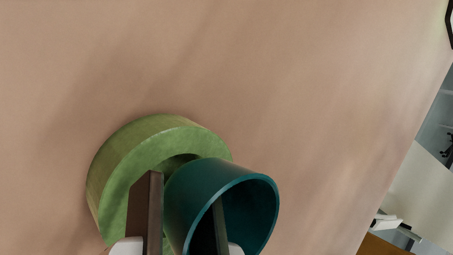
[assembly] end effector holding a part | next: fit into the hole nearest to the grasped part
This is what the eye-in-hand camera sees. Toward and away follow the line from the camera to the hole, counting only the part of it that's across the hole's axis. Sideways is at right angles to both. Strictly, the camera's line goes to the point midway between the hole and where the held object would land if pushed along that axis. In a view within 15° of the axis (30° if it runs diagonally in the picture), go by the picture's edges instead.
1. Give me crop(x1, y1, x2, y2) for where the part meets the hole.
crop(80, 55, 280, 255)
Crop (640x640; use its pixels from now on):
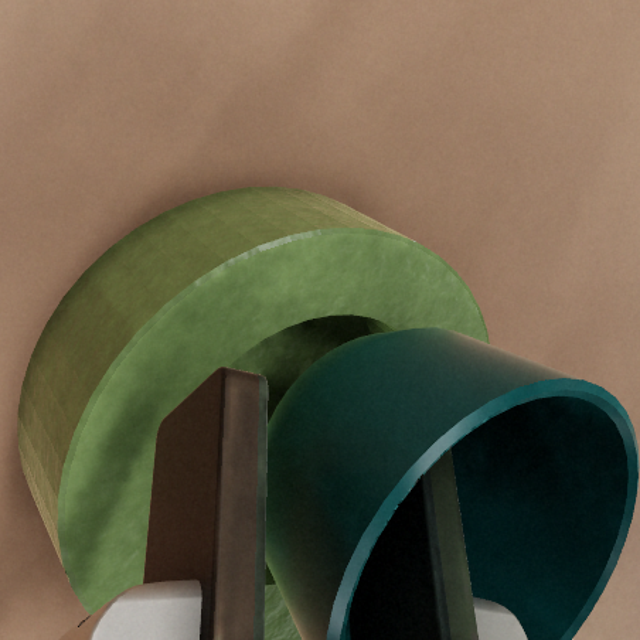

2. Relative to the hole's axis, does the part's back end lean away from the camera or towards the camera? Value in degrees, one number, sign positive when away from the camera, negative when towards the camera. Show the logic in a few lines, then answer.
If it were straight, the part would be seen about 44° from end-on
It's seen about 45° from end-on
Its back end leans 45 - 44 = 1° away from the camera, so its leading end points towards the camera
Answer: 1
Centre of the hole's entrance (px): (313, 452)
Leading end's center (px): (361, 435)
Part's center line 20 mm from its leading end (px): (418, 487)
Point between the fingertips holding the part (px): (309, 418)
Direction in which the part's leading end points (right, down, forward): [-0.62, -0.29, 0.73]
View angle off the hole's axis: 43°
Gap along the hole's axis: 7.3 mm
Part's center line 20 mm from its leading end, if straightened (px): (418, 486)
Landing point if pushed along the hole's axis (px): (343, 418)
